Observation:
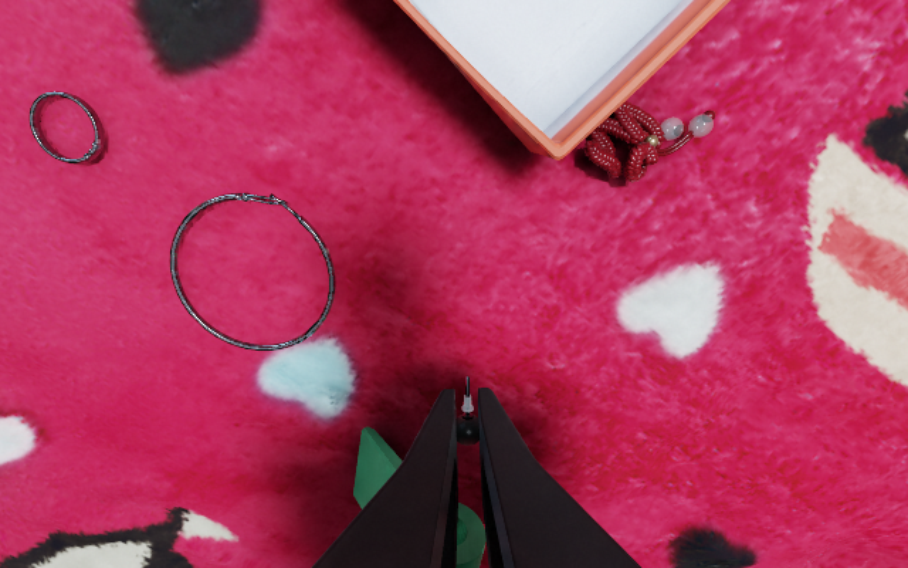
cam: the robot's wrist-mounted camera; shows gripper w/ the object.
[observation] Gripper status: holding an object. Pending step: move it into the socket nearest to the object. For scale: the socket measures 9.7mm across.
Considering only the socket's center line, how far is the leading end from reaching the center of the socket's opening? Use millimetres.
28.1 mm

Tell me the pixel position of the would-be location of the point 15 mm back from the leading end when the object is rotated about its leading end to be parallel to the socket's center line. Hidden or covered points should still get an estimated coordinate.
[479, 391]

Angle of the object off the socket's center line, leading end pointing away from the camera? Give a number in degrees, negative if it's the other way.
-1.7

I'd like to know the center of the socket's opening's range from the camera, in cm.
13.2 cm

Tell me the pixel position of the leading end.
[467, 442]

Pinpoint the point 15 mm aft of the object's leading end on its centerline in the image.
[467, 388]

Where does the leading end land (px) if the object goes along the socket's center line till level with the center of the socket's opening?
[448, 528]

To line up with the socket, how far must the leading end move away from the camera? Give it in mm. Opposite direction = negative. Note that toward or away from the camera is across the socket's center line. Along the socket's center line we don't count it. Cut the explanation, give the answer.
-0.2

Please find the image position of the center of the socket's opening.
[449, 529]
